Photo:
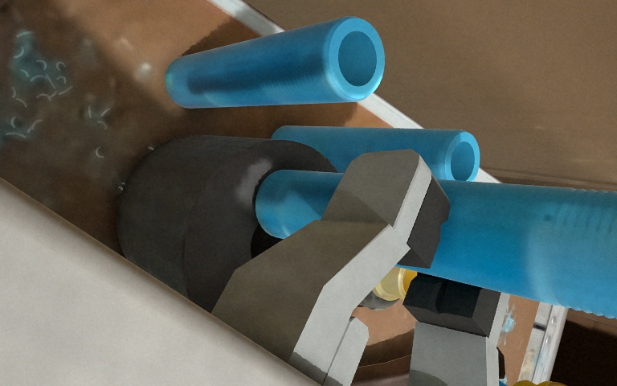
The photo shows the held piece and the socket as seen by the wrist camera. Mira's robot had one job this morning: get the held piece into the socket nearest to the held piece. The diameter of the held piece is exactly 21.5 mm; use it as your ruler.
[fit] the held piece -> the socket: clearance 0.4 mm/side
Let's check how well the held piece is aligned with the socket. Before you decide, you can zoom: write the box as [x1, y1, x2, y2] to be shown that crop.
[150, 20, 510, 380]
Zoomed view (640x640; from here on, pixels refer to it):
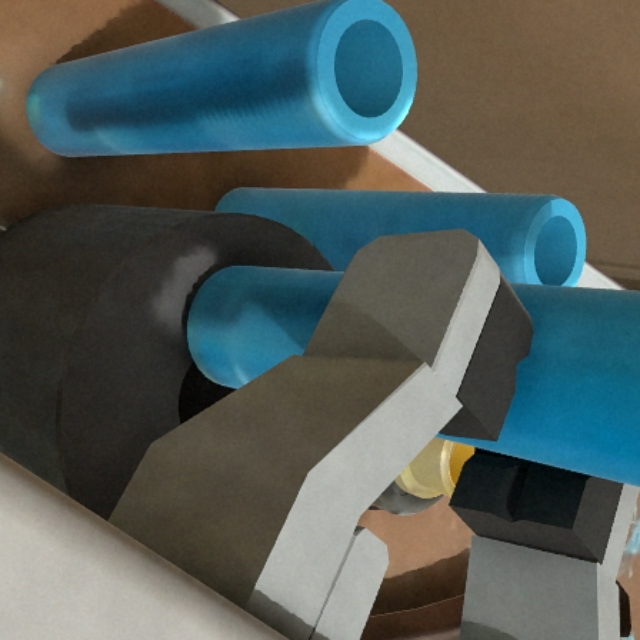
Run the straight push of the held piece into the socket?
No. Tilt the held piece's rear end 3° down in the image, pivoting on its leading end. Move the held piece 12.6 mm down in the image and 5.7 mm farther from the camera. Then slide it straight in.
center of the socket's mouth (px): (230, 397)
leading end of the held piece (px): (235, 325)
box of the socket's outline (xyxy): [178, 337, 278, 456]
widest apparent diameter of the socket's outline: 123 px
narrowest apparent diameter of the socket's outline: 96 px
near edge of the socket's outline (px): (181, 384)
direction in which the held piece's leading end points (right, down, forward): [-0.65, -0.08, 0.75]
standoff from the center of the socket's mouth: 2.8 mm
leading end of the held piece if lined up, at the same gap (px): (239, 400)
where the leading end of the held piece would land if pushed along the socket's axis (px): (226, 323)
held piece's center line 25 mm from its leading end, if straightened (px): (328, 348)
